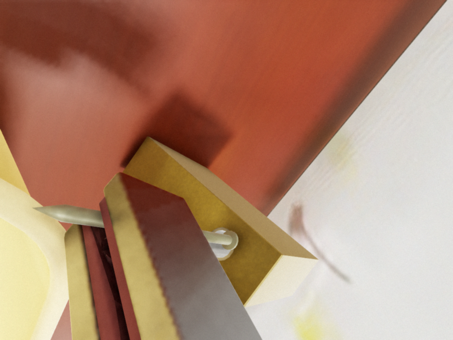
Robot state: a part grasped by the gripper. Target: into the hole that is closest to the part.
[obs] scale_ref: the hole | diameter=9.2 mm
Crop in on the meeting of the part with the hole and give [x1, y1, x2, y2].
[170, 190, 270, 290]
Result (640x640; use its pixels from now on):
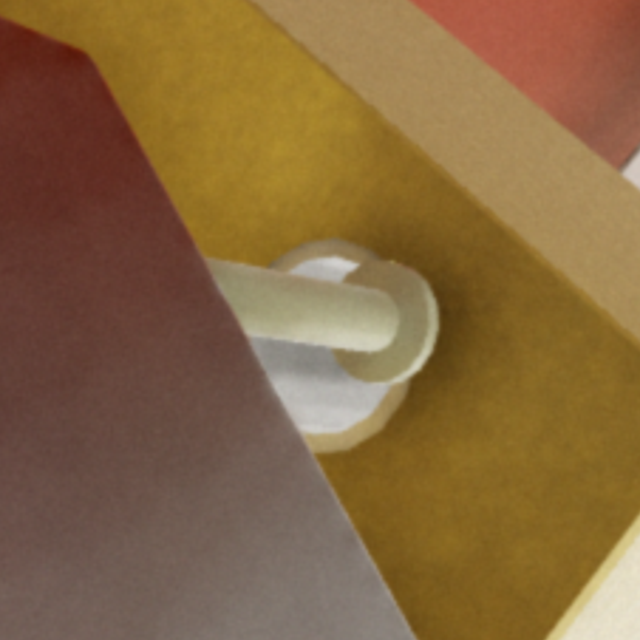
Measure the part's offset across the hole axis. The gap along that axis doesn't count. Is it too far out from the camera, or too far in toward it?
Too far in toward the camera, 6.9 mm.
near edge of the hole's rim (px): (400, 357)
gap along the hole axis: 6.2 mm
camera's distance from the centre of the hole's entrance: 10.6 cm
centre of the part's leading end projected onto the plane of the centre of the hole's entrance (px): (440, 332)
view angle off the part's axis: 31°
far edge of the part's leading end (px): (336, 314)
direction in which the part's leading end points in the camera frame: [0.52, 0.28, 0.81]
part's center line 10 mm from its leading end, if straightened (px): (284, 304)
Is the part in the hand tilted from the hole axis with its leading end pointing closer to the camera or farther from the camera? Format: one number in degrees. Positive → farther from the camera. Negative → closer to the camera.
-3
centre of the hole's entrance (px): (324, 344)
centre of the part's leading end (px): (386, 322)
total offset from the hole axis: 7.0 mm
